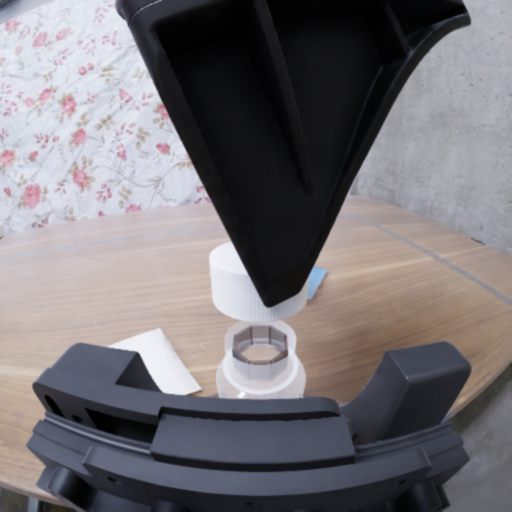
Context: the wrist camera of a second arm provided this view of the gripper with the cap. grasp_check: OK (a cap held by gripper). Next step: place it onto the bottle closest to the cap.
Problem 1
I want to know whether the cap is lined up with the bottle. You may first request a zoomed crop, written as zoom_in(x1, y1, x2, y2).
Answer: zoom_in(170, 250, 330, 410)
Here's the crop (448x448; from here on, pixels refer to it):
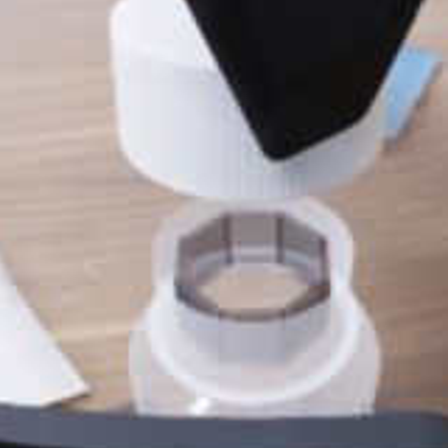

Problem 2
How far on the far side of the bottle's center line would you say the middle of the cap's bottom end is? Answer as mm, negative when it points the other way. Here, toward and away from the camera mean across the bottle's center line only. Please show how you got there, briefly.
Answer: Leading end at (252, 126), bottle at (252, 258)
Gap along the axis ≈ 25.4 mm
Pushed straight on, it lands at (253, 258)
Its miss has a component of 0.3 px nearer to the camera
Scale that way ≈ 4.22 px/mm
Offset = 0.3 / 4.22 = 0.1 mm
Answer: -0.1

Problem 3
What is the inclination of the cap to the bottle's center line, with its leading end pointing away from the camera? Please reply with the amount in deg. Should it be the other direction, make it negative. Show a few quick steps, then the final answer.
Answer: If it were straight, the cap would be seen about 57° from end-on
It's seen about 60° from end-on
Its top leans 60 - 57 = 3° further from the camera, so its leading end points nearer to the camera
Answer: -3
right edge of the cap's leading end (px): (382, 125)
